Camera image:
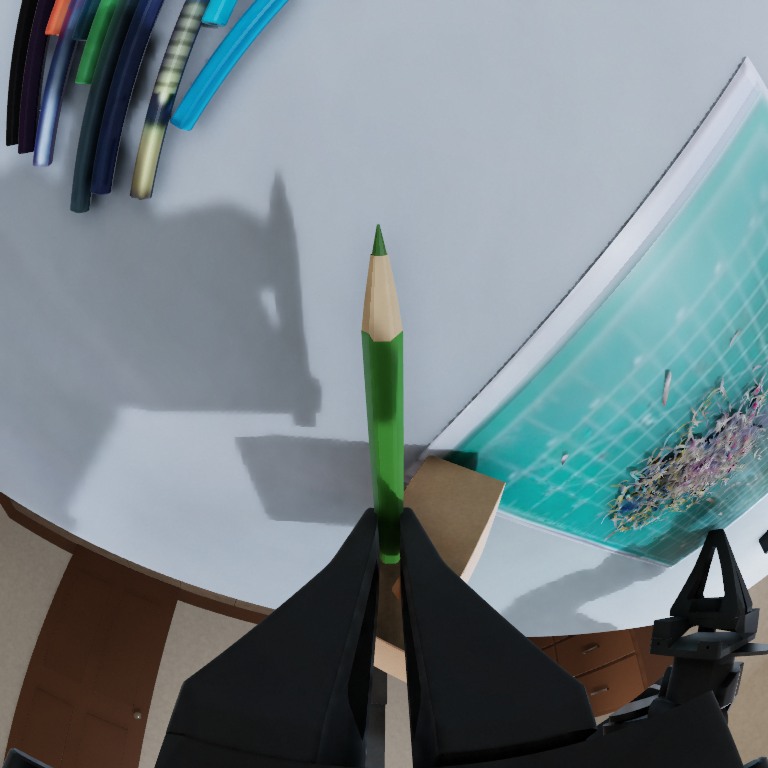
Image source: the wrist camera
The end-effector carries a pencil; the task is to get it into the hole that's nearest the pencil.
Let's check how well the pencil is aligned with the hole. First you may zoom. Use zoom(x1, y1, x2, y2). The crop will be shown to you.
zoom(330, 490, 490, 650)
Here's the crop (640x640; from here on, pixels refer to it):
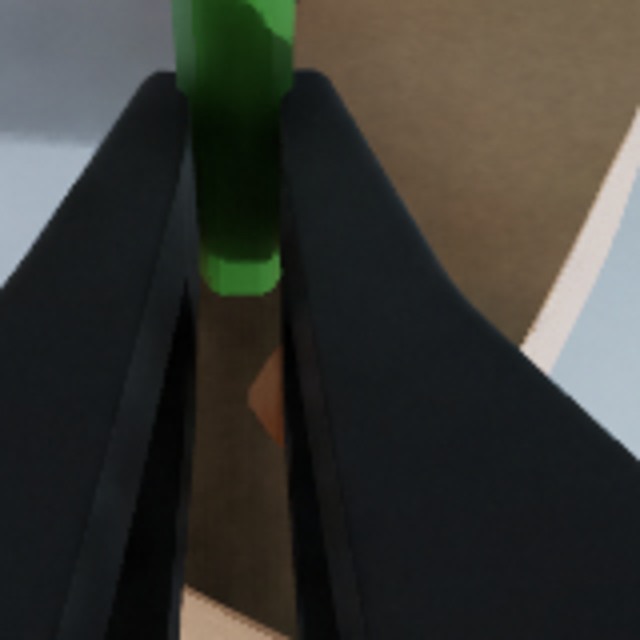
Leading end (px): (242, 259)
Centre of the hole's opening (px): (316, 395)
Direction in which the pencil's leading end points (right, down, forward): [0.03, 0.84, 0.53]
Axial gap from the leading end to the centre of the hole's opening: 9.1 mm
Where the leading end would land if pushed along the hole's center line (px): (244, 308)
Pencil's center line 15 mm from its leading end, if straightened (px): (237, 163)
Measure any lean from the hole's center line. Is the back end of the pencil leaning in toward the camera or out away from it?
away
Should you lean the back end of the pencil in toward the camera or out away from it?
toward
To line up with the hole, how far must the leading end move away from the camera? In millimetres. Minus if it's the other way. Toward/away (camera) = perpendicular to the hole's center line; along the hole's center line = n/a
-8.2
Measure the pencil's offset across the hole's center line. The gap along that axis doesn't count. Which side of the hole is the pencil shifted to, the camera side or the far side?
The far side, 8.2 mm.
